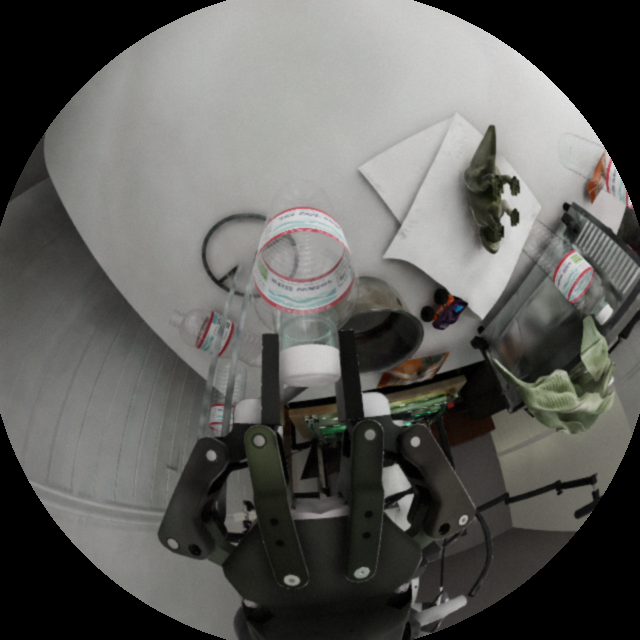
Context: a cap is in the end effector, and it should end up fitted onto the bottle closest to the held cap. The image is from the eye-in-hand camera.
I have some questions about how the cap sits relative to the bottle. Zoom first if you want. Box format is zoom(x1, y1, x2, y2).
zoom(270, 290, 390, 410)
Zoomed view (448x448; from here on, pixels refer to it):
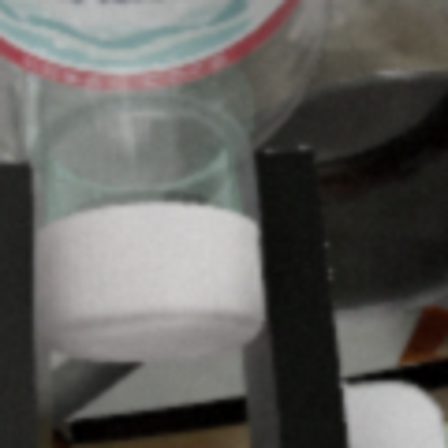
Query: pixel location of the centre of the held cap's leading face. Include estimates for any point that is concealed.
(146, 247)
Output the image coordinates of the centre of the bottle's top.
(140, 176)
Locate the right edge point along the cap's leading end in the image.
(262, 240)
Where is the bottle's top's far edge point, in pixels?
(144, 240)
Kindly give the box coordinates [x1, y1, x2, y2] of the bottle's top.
[26, 98, 250, 240]
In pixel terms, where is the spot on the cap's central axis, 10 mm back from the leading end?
(151, 330)
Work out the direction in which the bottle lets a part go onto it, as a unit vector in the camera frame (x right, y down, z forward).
[-0.08, -0.73, 0.67]
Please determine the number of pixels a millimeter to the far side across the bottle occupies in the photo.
5.0
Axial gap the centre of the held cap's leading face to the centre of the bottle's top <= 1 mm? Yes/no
No
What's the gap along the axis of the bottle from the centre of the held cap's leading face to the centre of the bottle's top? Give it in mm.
10.6 mm
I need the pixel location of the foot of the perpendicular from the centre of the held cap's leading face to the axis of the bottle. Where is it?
(144, 247)
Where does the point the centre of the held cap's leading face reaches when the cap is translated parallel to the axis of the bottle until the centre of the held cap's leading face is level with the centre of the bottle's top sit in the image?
(142, 176)
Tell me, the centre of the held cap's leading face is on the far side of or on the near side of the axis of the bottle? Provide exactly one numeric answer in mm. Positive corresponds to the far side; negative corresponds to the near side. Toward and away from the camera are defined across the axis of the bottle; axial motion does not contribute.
0.1
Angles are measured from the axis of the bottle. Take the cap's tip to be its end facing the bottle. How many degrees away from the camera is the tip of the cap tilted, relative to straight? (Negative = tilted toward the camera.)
-14°
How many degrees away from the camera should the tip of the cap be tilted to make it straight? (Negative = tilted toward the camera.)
14°
